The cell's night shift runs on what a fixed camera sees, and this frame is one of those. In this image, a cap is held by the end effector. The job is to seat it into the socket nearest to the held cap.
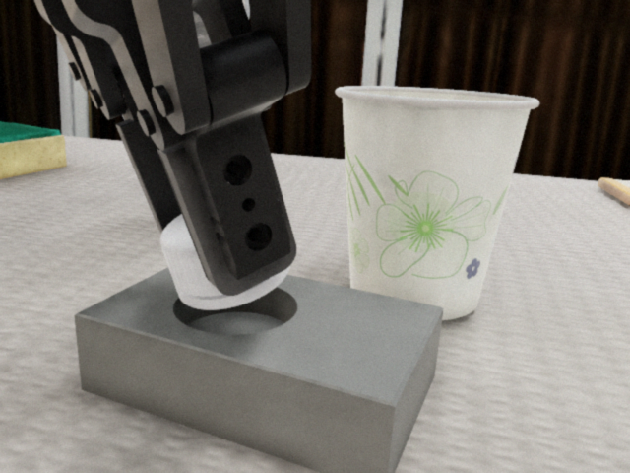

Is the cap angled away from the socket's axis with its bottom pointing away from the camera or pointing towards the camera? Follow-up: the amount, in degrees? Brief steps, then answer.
Bottom at (234, 276)
10 mm back along its center line: (224, 245)
If it were straight, that would be at (234, 242)
The difference has a component of 1.4 px towards the camera
At about 1.21 px/mm, that's 1.4 / 1.21 = 1.2 mm
Its rear end leans asin(1.2 / 10) = 7° that way, so its bottom points away from the camera
Answer: Away, 7 degrees
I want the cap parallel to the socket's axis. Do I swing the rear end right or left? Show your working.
Bottom at (234, 276)
10 mm back along its center line: (224, 245)
If it were straight, that would be at (234, 242)
The difference has a component of 9.9 px left
At about 3.71 px/mm, that's 9.9 / 3.71 = 2.7 mm
Its rear end leans asin(2.7 / 10) = 16° that way, so its bottom points right
Answer: Right
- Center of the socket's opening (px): (236, 305)
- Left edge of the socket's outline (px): (173, 305)
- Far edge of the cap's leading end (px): (233, 250)
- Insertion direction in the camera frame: [-0.05, 0.95, 0.31]
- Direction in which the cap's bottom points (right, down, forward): [0.20, 0.87, 0.45]
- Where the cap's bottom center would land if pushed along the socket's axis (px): (234, 305)
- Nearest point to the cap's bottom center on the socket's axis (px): (236, 276)
